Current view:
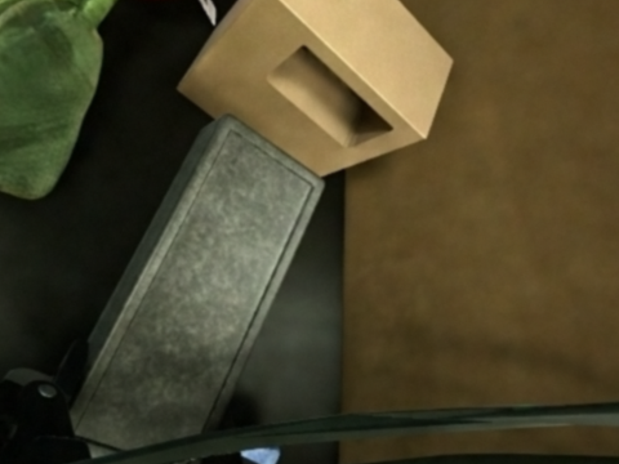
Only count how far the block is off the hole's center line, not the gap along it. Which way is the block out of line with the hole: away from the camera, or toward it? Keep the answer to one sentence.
It is out of line away from the camera.

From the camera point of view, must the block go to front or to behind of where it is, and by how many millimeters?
To front, 4.3 mm

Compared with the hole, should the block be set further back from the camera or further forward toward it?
Further forward

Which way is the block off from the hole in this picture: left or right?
left

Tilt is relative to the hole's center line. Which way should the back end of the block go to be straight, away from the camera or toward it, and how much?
Toward the camera, 7.9 degrees.

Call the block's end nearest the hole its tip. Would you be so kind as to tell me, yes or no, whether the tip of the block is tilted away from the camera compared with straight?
No
